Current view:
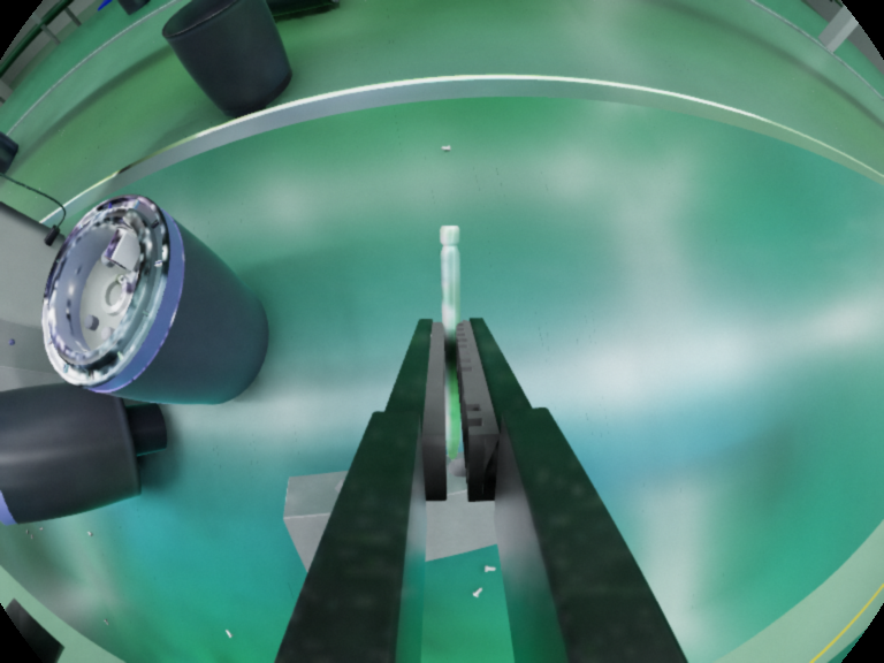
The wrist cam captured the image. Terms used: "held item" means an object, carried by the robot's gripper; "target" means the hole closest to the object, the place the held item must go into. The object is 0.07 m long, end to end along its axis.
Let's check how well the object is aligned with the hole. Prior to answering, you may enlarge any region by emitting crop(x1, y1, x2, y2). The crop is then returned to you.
crop(390, 360, 520, 490)
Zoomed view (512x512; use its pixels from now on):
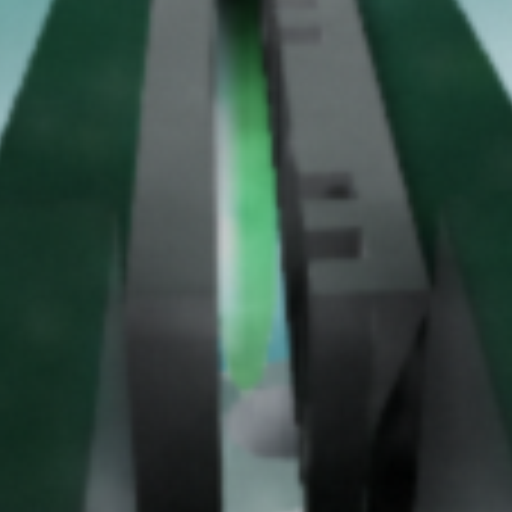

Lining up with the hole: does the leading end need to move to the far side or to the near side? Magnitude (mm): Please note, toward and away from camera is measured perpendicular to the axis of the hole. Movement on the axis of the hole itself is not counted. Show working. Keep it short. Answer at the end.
Leading end at (246, 401), hole at (285, 421)
Gap along the axis ≈ 0.9 mm
Pushed straight in, it lands at (246, 410)
Its miss has a component of 12.6 px to the far side
Scale that way ≈ 7.69 px/mm
Offset = 12.6 / 7.69 = 1.6 mm
So: Near side, 1.6 mm

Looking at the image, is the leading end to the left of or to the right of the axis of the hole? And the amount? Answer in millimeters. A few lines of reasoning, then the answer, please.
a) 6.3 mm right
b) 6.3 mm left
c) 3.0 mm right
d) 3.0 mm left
Leading end at (246, 401), hole at (285, 421)
Gap along the axis ≈ 0.9 mm
Pushed straight in, it lands at (246, 410)
Its miss has a component of 38.4 px left
Scale that way ≈ 12.67 px/mm
Offset = 38.4 / 12.67 = 3.0 mm
So: d

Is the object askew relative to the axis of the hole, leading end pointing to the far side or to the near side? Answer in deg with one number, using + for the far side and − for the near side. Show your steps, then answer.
If it were straight, the object would be seen about 52° from end-on
It's seen about 52° from end-on
Its rear end leans 52 - 52 = 0°
So: 0
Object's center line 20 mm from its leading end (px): (244, 184)
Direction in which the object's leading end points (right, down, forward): [0.02, 0.96, 0.29]
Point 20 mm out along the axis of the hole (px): (281, 204)
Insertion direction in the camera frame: [0.04, 0.96, 0.29]
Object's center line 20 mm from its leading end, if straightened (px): (238, 184)
